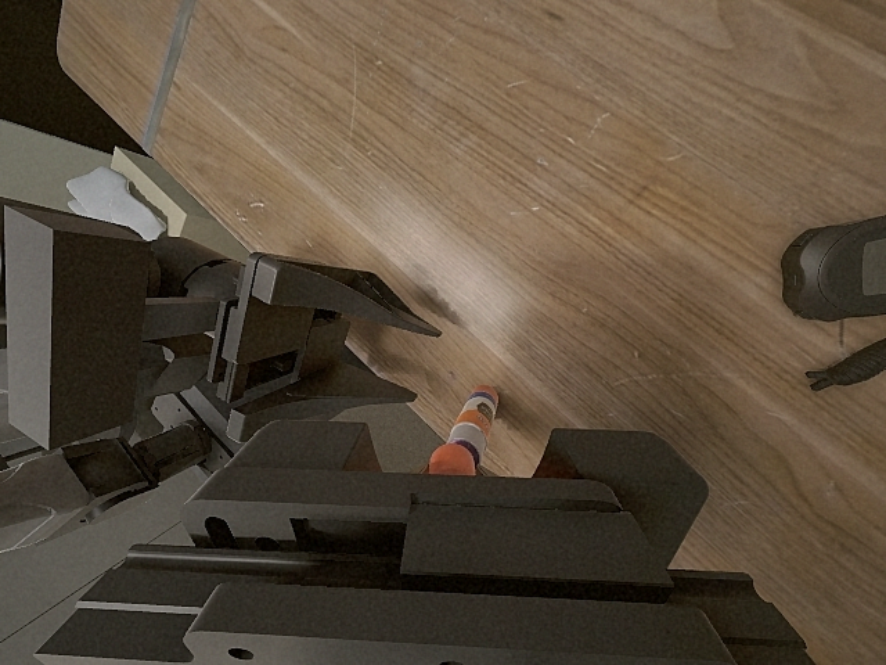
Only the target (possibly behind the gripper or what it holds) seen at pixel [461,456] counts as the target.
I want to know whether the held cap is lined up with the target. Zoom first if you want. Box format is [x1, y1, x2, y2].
[380, 400, 520, 540]
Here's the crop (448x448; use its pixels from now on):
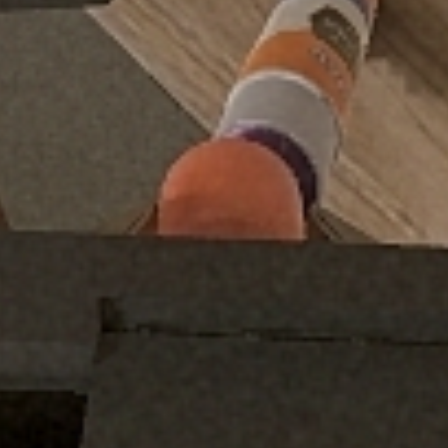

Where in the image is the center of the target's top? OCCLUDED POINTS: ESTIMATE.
(261,179)

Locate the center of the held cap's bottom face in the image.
(230,205)

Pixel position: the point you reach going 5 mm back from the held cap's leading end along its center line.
(230,221)

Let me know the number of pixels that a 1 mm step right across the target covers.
5.2

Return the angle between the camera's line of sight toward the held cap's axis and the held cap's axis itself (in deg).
31.5°

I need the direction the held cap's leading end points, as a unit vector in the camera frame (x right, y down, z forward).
[0.03, -0.09, 1.00]

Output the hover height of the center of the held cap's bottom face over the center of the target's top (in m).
0.0090 m

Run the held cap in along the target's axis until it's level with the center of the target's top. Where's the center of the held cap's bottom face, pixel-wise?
(242,177)

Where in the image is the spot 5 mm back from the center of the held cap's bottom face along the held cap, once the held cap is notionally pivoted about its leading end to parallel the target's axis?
(223,222)

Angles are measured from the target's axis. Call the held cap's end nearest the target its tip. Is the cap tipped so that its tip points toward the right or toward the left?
Its tip points toward the left.

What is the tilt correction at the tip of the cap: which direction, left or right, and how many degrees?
Right, 13.0°

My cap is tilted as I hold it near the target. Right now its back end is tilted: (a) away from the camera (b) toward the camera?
b

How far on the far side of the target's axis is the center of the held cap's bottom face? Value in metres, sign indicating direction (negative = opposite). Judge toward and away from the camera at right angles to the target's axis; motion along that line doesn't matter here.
0.0016

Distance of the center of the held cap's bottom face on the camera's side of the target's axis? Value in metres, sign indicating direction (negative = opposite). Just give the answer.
-0.0016

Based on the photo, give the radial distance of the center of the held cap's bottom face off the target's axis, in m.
0.0040 m
